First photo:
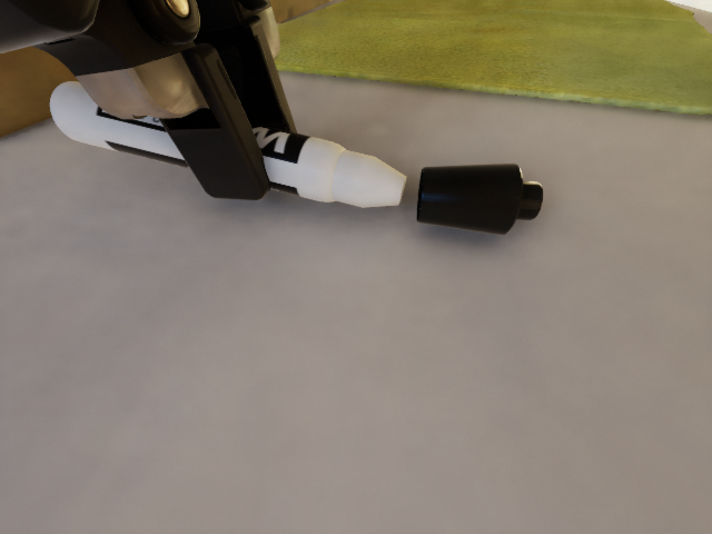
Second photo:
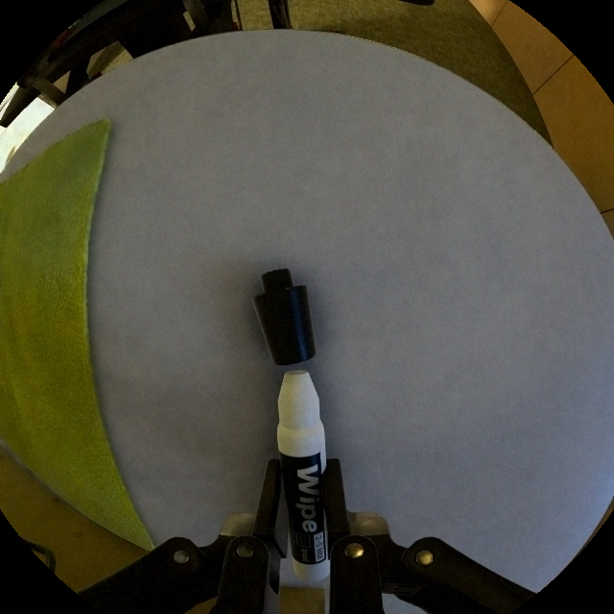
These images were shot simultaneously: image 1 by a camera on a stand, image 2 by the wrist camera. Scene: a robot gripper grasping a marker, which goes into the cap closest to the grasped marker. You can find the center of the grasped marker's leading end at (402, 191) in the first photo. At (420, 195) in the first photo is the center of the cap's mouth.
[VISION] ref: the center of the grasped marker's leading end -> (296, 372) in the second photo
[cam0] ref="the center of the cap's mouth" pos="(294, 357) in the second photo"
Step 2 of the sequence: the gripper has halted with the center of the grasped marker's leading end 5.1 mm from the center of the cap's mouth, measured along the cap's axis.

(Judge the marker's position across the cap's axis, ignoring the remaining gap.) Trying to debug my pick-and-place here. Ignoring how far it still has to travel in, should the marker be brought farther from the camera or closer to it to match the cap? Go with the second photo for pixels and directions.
Farther
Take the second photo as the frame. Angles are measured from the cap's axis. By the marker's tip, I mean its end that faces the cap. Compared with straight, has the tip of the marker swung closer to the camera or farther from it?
farther
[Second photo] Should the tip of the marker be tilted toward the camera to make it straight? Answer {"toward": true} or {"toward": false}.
{"toward": true}
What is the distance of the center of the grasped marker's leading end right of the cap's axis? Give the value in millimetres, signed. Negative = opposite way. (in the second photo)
-0.6
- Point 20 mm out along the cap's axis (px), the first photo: (350, 191)
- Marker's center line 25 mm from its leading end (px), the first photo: (319, 170)
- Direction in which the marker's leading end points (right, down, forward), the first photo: [0.95, 0.27, -0.14]
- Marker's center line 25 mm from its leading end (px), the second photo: (300, 437)
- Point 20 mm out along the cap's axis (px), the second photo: (307, 409)
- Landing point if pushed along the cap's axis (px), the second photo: (293, 358)
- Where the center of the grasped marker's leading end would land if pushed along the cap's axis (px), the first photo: (421, 192)
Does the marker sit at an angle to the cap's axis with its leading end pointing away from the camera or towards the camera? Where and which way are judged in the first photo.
Towards
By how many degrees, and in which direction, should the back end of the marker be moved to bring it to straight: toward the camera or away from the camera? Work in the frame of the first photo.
4°, toward the camera
